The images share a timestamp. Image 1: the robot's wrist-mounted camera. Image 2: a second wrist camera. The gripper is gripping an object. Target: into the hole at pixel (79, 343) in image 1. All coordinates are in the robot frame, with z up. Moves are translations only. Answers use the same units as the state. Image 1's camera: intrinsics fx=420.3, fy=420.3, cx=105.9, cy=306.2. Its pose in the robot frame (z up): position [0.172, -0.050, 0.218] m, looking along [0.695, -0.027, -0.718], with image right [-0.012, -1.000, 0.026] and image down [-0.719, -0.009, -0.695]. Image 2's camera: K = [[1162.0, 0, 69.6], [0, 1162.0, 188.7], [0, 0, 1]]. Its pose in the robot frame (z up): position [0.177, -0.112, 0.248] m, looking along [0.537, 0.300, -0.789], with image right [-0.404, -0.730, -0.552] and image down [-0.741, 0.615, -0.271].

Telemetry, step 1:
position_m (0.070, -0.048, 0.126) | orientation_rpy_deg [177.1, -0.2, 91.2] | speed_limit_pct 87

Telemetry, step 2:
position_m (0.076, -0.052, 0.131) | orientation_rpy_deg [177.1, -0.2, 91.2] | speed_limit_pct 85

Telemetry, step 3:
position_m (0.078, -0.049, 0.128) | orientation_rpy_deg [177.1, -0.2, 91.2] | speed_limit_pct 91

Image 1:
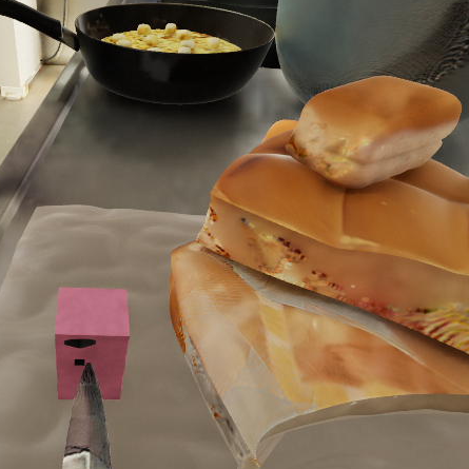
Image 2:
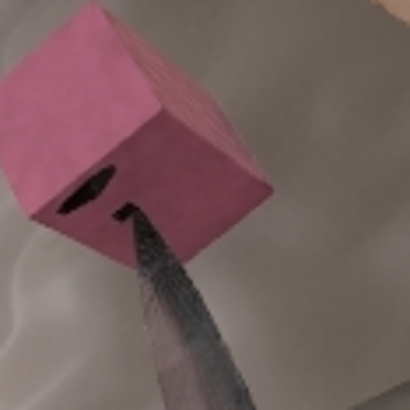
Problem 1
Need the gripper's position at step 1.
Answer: (0.070, -0.048, 0.126)
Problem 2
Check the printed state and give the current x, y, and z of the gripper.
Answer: (0.078, -0.049, 0.128)
